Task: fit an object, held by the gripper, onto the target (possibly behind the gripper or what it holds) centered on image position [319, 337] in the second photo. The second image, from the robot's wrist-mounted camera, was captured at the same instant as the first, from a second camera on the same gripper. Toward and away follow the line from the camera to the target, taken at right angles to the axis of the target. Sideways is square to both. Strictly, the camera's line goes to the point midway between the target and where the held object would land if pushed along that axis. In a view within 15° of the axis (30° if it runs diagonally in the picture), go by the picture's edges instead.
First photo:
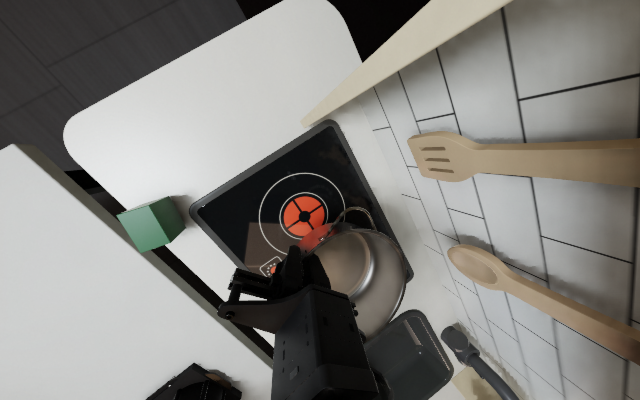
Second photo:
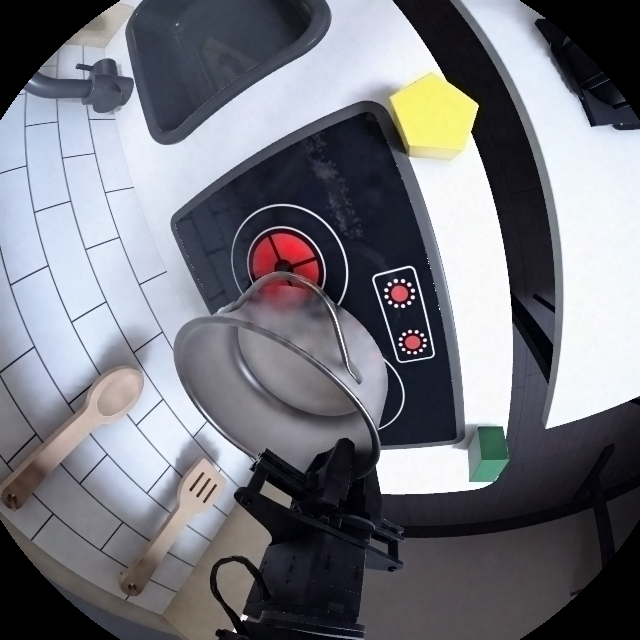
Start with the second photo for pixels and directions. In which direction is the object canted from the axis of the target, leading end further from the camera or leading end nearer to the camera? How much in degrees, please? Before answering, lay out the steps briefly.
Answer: If it were straight, the object would be seen about 43° from end-on
It's seen about 48° from end-on
Its tail end leans 48 - 43 = 5° further from the camera, so its leading end points nearer to the camera
Answer: 5 deg nearer
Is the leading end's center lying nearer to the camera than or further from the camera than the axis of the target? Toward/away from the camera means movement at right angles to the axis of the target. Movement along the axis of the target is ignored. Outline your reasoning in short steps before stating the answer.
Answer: The second photo: leading end at (303, 361), target at (319, 337)
The first photo: leading end at (332, 265), target at (324, 250)
Let g be the gap along the axis, d the offset away from the second photo's camera, and s the offset to the right in the second photo
s ≈ -0.4 mm
In the second photo it looks 18.2 mm out along the axis: 0.6 g + 0.8 d = 18.2
In the first photo it looks 19.8 mm out along the axis: 0.54 g - 0.58 d - 0.61 s = 19.8
Solving: g = 33.6 mm, d = -2.4 mm
Answer: Nearer
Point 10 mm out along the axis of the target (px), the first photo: (326, 253)
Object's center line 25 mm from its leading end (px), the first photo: (341, 277)
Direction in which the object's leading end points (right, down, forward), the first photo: [-0.31, -0.16, 0.94]
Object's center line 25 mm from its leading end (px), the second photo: (284, 387)
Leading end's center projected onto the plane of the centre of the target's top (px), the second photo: (320, 334)
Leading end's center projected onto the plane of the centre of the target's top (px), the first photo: (324, 252)
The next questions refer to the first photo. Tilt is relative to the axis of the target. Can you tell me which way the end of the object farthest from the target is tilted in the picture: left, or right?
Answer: Right
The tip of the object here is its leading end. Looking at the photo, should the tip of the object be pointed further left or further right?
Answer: It should be pointed further right.
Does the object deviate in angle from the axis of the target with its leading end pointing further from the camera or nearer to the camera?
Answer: Further
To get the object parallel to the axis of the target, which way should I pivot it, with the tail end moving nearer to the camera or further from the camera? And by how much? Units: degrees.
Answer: 2 deg further
